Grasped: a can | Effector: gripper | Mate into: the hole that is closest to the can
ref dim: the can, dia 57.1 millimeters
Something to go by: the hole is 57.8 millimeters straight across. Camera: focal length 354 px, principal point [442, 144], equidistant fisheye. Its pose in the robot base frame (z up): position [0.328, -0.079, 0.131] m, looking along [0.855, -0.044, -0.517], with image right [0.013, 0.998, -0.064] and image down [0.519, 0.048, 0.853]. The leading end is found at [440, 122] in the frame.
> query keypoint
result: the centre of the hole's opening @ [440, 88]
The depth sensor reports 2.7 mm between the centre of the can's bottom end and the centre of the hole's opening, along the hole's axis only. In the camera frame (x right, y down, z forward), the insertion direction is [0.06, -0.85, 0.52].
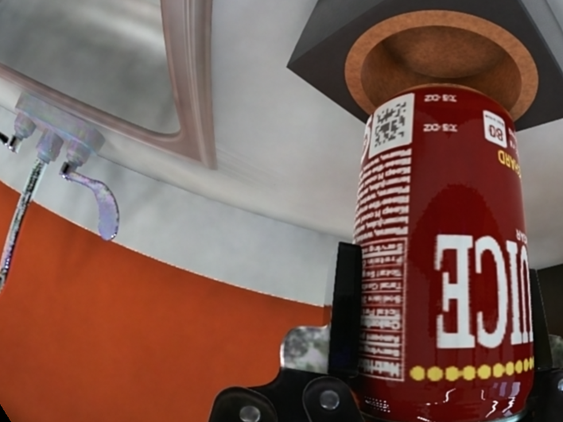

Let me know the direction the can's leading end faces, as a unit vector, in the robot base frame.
[-0.02, -0.06, -1.00]

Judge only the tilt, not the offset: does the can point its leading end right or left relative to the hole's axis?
left

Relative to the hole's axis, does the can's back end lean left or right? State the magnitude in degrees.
right, 4°

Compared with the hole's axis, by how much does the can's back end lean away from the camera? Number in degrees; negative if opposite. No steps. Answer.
1

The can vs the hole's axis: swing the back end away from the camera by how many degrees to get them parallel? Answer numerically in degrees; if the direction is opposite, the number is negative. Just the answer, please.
-1

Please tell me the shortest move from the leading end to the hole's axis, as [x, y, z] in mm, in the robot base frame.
[-17.4, 0.1, 0.0]

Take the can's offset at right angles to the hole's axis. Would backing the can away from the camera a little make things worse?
Yes

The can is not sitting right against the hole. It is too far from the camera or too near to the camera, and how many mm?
Too far from the camera, by 17.3 mm.

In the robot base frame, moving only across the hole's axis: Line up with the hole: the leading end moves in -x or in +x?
-x
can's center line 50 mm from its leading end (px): [440, 248]
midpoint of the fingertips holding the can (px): [435, 258]
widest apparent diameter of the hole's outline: 161 px
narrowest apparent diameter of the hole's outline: 106 px
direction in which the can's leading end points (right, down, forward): [0.00, -0.86, 0.50]
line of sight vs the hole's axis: 50°
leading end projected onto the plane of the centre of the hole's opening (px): [440, 116]
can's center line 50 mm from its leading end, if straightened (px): [430, 247]
